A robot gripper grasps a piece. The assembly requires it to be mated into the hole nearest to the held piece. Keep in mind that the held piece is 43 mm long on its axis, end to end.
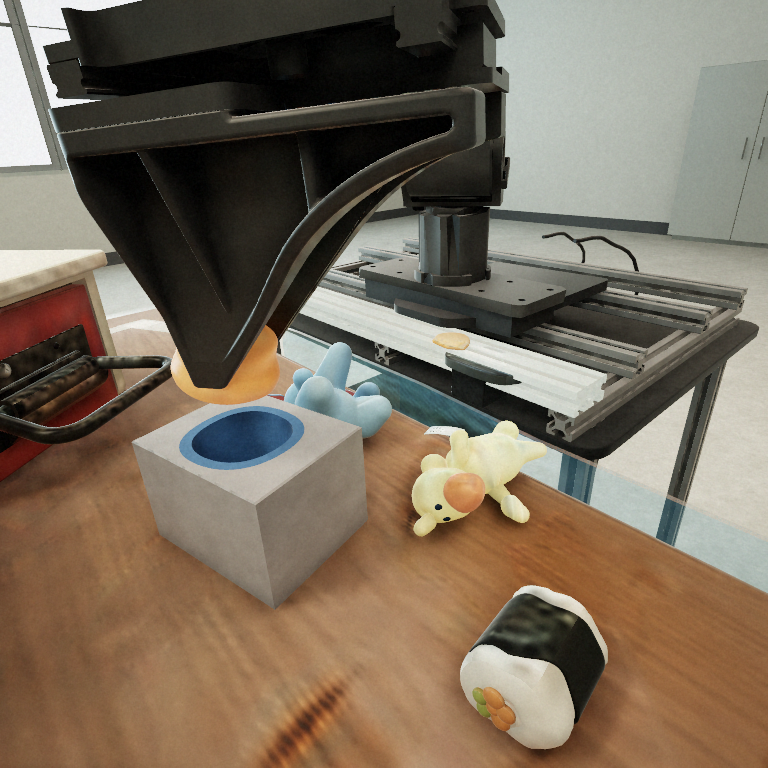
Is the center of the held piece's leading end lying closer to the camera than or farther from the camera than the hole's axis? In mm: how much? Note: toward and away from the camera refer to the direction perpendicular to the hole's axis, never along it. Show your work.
Bottom at x=227, y=379, hole at x=243, y=434
Gap along the axis ≈ 27.0 mm
Pushed straight in, it lands at x=238, y=439
Its miss has a component of 3.9 px closer to the camera
Scale that way ≈ 1.22 px/mm
Offset = 3.9 / 1.22 = 3.2 mm
Answer: Closer, 3.2 mm

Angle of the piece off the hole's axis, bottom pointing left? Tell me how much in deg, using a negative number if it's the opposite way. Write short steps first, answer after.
Bottom at x=227, y=379
10 mm back along its center line: x=227, y=356
If it were straight, that would be at x=222, y=355
The difference has a component of 5.0 px right
At about 2.8 px/mm, that's 5.0 / 2.8 = 1.8 mm
Its upper end leans asin(1.8 / 10) = 10° that way, so its bottom points left
Answer: 10

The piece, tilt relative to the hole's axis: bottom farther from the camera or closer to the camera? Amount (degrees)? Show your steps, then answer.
If it were straight, the piece would be seen about 67° from end-on
It's seen about 59° from end-on
Its upper end leans 67 - 59 = 8° closer to the camera, so its bottom points farther from the camera
Answer: Farther, 8 degrees
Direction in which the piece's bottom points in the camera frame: [-0.18, 0.85, 0.50]
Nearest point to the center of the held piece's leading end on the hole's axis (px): x=232, y=375
